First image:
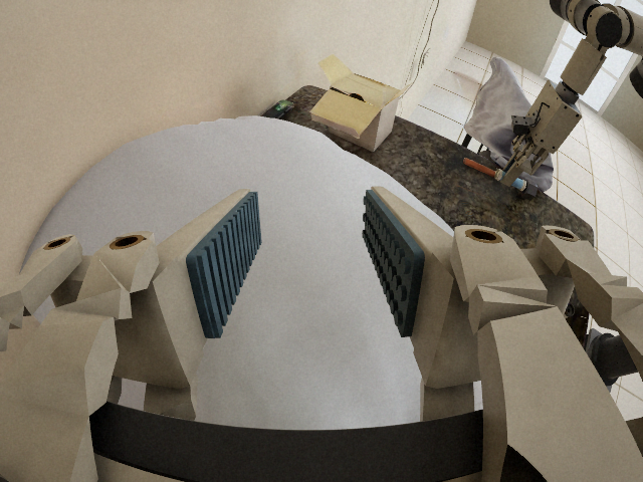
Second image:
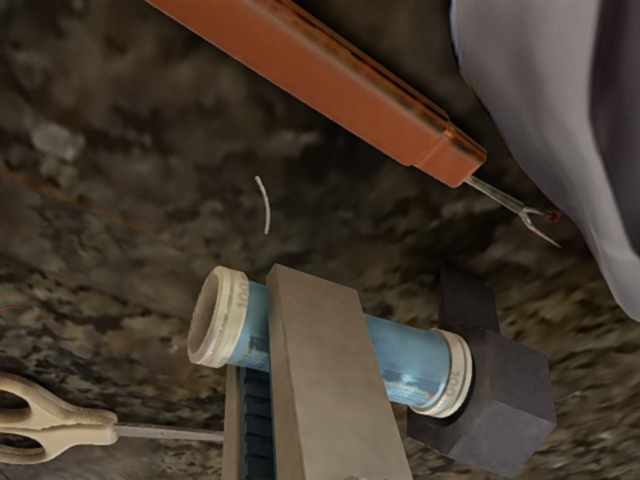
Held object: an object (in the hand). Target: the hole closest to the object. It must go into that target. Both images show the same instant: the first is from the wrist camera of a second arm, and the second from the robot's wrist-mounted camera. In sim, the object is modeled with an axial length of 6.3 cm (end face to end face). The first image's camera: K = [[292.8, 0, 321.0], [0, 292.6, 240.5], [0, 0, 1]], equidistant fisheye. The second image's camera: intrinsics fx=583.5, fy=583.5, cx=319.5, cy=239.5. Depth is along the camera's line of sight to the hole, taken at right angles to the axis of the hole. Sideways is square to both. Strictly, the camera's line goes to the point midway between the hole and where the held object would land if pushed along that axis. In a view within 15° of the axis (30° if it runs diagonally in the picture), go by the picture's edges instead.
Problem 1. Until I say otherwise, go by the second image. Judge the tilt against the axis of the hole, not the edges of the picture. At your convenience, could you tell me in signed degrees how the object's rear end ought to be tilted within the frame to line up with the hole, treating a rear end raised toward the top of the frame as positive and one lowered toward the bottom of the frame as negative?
+6°
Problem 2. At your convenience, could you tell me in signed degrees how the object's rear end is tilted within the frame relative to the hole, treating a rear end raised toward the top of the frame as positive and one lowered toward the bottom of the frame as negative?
-6°
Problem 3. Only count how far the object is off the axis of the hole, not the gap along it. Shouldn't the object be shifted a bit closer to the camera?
No
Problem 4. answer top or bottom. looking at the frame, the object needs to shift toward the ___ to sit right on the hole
bottom
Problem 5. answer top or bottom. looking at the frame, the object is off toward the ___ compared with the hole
top
